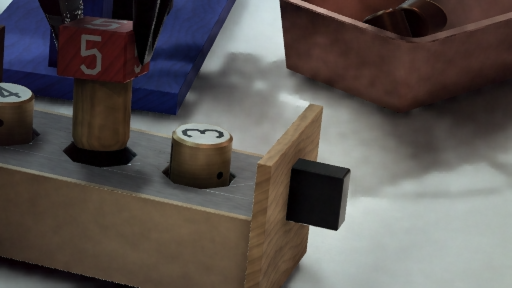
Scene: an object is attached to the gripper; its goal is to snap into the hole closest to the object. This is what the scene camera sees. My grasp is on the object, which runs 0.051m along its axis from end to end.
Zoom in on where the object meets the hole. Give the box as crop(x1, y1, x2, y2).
crop(10, 0, 230, 220)
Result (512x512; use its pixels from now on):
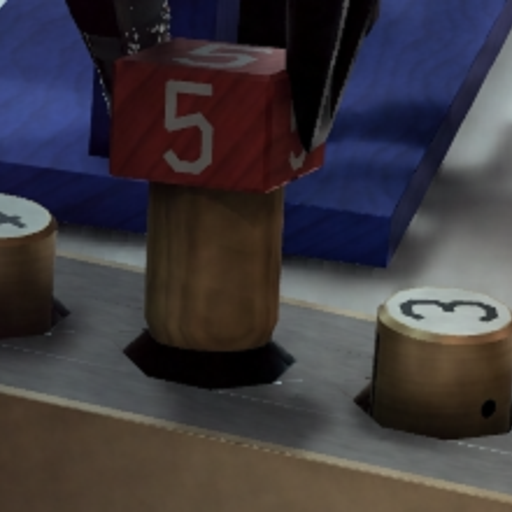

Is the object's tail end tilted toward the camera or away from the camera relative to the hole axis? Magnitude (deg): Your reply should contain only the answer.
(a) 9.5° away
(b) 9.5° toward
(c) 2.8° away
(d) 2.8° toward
a

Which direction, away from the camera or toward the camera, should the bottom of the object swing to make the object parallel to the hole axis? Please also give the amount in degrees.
9.5° away

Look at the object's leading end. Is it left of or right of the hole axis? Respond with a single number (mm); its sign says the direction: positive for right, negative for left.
0

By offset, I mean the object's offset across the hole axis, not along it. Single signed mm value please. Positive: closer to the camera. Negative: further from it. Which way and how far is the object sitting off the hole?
3

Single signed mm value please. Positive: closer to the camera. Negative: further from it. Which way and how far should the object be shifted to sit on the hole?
-3

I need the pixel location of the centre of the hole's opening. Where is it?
[209, 356]

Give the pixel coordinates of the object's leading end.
[210, 338]

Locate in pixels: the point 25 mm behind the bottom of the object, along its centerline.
[216, 200]

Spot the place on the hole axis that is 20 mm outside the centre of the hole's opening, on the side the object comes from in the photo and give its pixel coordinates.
[216, 252]

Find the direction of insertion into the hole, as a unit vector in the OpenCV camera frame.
[-0.10, 0.92, 0.37]

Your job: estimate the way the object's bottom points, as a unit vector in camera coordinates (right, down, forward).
[-0.06, 0.97, 0.22]

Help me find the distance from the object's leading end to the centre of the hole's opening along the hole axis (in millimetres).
4

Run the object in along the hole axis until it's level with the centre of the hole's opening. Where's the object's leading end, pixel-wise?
[208, 361]

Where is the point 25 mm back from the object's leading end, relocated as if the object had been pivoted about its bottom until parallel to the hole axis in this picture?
[219, 207]
